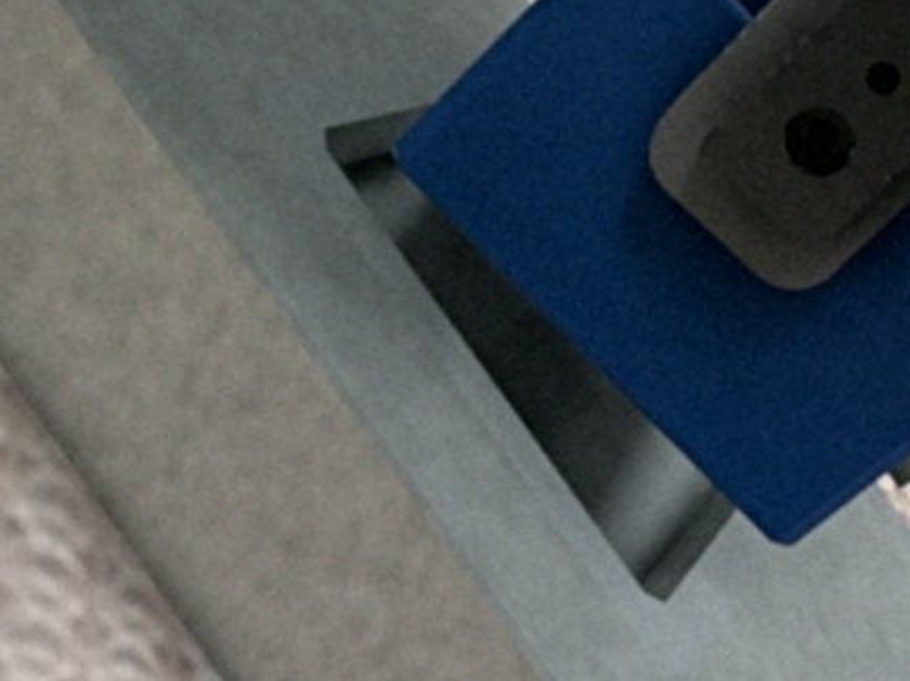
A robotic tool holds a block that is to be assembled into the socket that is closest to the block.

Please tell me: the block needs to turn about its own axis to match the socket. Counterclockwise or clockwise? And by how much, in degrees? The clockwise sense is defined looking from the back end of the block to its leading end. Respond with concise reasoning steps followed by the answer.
Across its leading end, its midline runs from [456, 95] to [800, 446]
Matched to the socket, that would run from [472, 89] to [794, 463]
So it's rolled about 11° counterclockwise
So: clockwise, 11°
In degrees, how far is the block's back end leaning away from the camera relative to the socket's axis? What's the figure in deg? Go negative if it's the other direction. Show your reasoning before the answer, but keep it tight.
Leading end at [632, 274]
10 mm back along its center line: [690, 222]
If it were straight, that would be at [693, 229]
The difference has a component of 1.6 px farther from the camera
At about 2.8 px/mm, that's 1.6 / 2.8 = 0.6 mm
Its back end leans asin(0.6 / 10) = 3° that way, so its leading end points closer to the camera
So: 3
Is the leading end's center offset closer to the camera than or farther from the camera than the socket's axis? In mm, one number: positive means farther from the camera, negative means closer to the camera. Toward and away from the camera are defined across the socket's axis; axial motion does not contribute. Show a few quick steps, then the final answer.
Leading end at [632, 274], socket at [586, 306]
Gap along the axis ≈ 7.3 mm
Pushed straight in, it lands at [588, 306]
Its miss has a component of 1.7 px farther from the camera
Scale that way ≈ 3.34 px/mm
Offset = 1.7 / 3.34 = 0.5 mm
So: 0.5
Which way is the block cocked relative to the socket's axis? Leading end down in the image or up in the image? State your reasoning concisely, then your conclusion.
Leading end at [632, 274]
10 mm back along its center line: [690, 222]
If it were straight, that would be at [693, 229]
The difference has a component of 7.5 px up in the image
At about 8.27 px/mm, that's 7.5 / 8.27 = 0.9 mm
Its back end leans asin(0.9 / 10) = 5° that way, so its leading end points down in the image
So: down
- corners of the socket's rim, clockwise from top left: [312, 130], [533, 79], [791, 437], [658, 612]
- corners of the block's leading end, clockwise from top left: [380, 155], [513, 51], [812, 360], [785, 561]
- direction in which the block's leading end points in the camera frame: [-0.70, 0.62, 0.35]
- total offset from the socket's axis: 0.5 mm
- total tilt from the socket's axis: 6°
